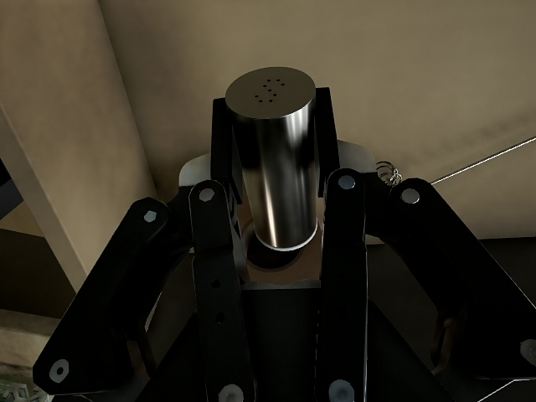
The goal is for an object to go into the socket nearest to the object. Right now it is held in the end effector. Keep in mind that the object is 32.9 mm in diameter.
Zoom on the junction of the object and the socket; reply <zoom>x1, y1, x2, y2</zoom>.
<zoom>150, 10, 420, 280</zoom>
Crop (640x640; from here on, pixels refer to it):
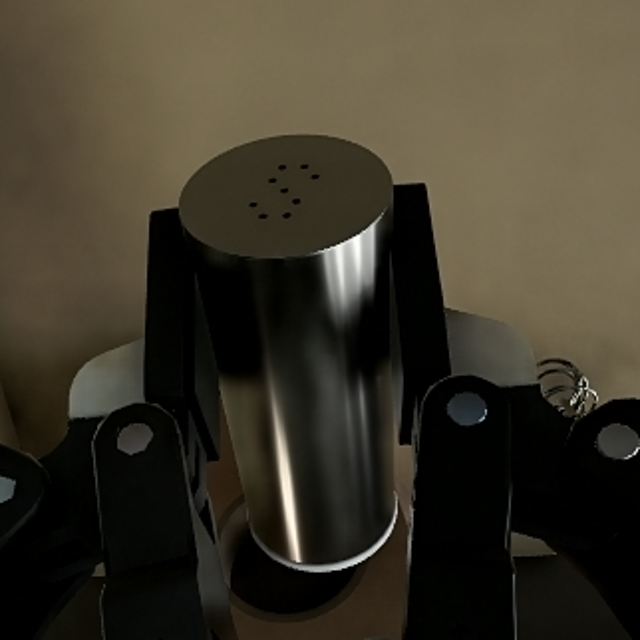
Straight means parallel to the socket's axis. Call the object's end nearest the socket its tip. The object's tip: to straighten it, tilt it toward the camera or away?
Away, by 6°.
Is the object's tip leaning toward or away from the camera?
It's leaning toward the camera.
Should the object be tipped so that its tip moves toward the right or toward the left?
Its tip should move toward the right.
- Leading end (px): [321, 508]
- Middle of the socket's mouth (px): [288, 546]
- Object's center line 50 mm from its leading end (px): [301, 341]
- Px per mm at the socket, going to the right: 4.2
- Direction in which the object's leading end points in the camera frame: [0.11, 0.64, 0.76]
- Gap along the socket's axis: 16.2 mm
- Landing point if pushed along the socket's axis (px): [327, 542]
